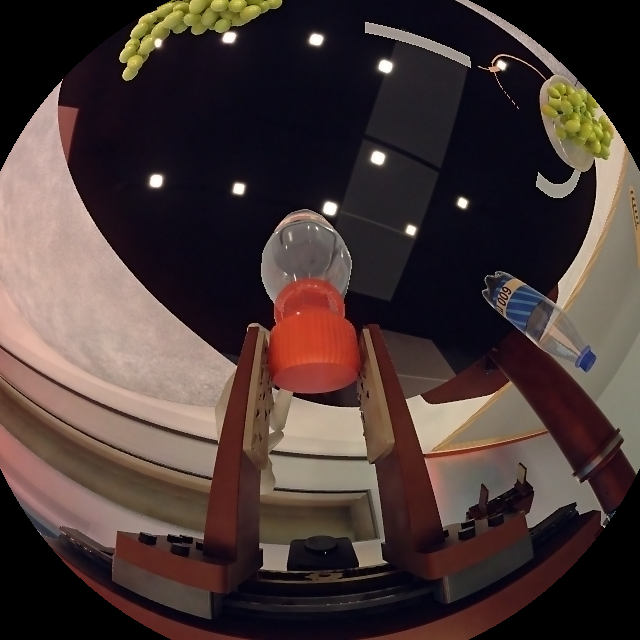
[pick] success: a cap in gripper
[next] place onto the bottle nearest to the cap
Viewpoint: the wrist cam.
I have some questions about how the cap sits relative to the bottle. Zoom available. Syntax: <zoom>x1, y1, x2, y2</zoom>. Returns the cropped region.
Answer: <zoom>230, 260, 370, 400</zoom>
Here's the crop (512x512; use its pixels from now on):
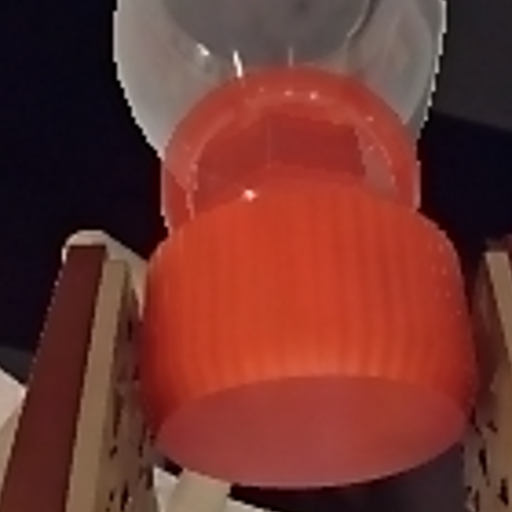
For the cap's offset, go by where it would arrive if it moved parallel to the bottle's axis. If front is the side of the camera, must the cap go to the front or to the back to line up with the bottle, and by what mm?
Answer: To the back, 2.8 mm.
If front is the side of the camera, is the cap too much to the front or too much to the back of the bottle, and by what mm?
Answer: Too much to the front, 2.8 mm.
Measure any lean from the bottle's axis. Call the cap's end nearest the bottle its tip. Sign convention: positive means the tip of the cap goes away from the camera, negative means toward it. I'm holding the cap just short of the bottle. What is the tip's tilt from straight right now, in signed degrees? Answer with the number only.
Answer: -25
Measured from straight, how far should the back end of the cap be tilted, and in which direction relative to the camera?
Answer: 25°, toward the camera
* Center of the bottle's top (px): [296, 266]
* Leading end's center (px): [302, 285]
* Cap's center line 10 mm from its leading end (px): [308, 379]
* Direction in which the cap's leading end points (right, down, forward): [-0.07, -0.81, 0.58]
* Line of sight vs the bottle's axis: 33°
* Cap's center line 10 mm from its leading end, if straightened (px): [308, 349]
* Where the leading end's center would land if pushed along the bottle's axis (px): [298, 243]
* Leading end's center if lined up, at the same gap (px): [300, 308]
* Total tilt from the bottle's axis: 25°
